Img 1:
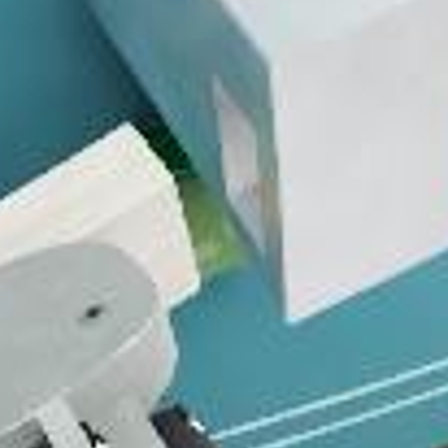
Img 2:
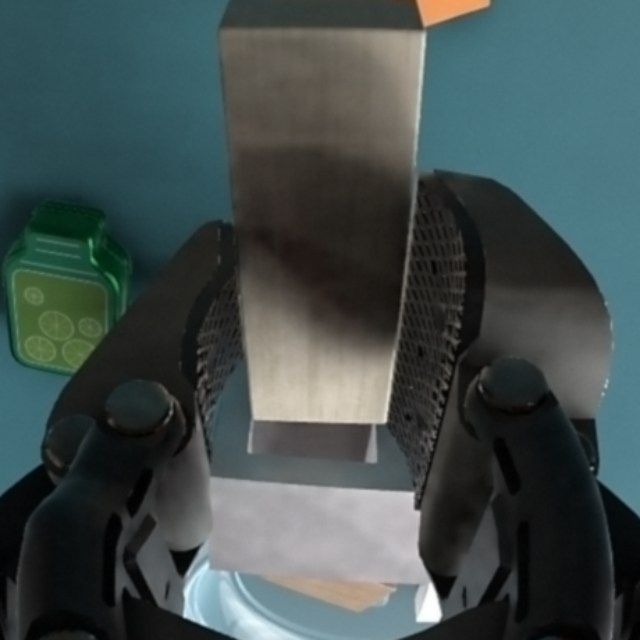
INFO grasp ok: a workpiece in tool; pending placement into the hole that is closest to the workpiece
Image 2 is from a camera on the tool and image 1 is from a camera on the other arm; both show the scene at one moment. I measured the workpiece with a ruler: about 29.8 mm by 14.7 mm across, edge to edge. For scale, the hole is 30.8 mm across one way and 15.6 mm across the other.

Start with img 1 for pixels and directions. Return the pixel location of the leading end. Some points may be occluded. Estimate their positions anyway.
[167, 207]
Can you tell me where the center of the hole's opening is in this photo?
[240, 166]
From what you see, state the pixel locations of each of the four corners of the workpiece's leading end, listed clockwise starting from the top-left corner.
[128, 120], [174, 177], [202, 289], [161, 232]
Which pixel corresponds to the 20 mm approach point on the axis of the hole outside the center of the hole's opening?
[135, 213]
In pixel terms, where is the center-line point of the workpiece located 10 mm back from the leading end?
[117, 238]
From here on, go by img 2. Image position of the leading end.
[319, 397]
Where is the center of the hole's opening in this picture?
[313, 434]
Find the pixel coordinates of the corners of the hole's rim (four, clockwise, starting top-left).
[253, 405], [375, 415], [377, 463], [247, 452]
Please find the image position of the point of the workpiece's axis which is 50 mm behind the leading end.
[321, 222]
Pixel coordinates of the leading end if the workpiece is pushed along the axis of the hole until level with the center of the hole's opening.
[314, 439]
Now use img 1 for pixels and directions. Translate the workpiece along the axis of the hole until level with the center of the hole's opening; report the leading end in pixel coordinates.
[244, 172]
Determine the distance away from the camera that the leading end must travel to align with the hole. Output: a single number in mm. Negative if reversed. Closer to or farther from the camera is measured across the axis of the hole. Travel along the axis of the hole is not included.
+1.2
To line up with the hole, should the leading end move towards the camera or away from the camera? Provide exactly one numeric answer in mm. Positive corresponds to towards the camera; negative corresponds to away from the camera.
-1.2
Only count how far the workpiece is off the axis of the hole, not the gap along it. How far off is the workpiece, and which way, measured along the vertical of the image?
1.2 mm toward the bottom
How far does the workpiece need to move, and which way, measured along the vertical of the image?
1.2 mm toward the top
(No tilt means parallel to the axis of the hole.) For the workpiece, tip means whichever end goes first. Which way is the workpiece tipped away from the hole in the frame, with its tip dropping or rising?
rising
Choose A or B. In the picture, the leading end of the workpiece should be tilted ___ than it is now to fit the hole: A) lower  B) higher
A
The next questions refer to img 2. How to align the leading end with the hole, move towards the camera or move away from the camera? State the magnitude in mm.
away, 1.7 mm
